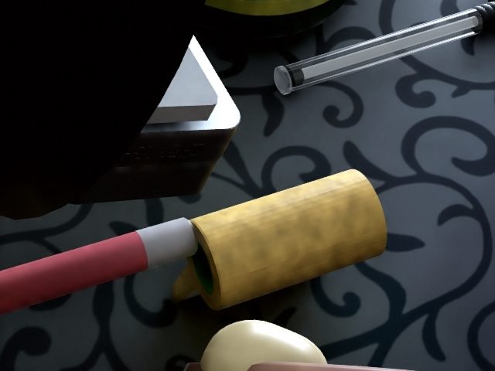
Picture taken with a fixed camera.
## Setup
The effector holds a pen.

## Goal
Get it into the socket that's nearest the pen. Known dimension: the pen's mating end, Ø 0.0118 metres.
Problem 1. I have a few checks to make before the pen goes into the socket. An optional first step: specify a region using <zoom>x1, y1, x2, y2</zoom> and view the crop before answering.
<zoom>70, 120, 300, 350</zoom>
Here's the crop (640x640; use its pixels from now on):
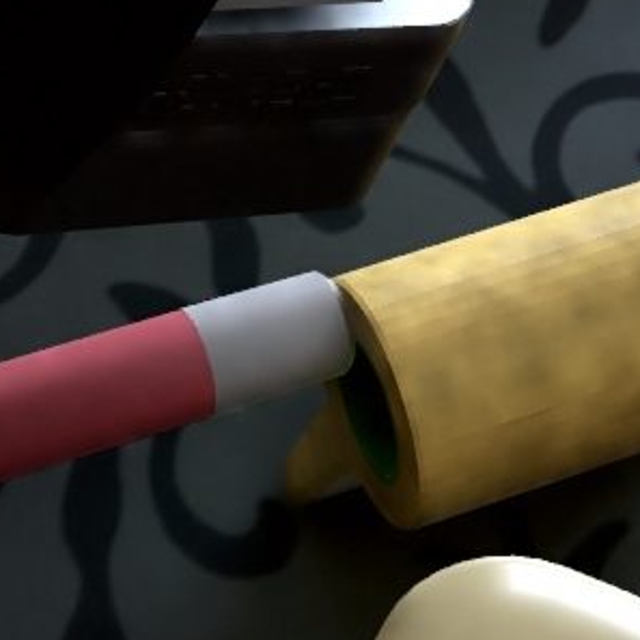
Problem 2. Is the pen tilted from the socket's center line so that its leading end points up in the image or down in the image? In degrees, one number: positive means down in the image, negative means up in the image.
1
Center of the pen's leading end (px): (337,320)
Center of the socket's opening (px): (366,405)
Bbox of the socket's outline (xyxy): [336, 334, 396, 476]
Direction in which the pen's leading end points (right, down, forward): [0.90, -0.26, 0.35]
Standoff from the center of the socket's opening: 0 mm
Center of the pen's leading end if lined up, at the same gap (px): (363,406)
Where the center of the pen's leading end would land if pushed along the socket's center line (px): (340,319)
